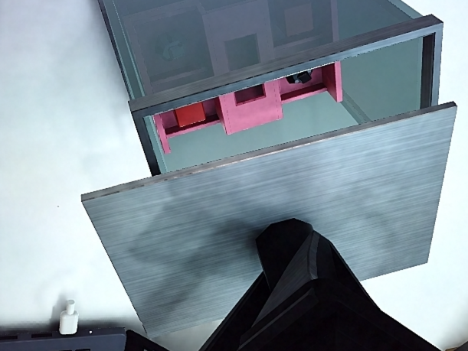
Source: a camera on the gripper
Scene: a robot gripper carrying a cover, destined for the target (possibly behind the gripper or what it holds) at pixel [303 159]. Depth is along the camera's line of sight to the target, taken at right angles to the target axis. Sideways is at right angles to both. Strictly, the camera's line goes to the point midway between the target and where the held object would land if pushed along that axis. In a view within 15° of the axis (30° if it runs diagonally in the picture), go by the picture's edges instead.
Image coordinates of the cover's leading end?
(275, 213)

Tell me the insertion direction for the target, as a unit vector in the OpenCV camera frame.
[-0.29, -0.58, 0.76]

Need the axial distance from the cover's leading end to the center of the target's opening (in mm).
22.2

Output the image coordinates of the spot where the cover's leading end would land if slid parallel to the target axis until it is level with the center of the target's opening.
(256, 178)

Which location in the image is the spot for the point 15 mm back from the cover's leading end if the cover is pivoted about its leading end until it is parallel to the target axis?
(289, 240)

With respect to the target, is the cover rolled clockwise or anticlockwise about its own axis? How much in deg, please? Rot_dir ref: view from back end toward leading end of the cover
0 degrees

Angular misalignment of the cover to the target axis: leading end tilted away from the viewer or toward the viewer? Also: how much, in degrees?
6 degrees toward

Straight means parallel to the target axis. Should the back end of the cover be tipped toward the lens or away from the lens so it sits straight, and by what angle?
Toward the lens, 6°

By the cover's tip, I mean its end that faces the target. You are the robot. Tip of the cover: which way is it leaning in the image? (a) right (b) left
a

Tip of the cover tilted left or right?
Right
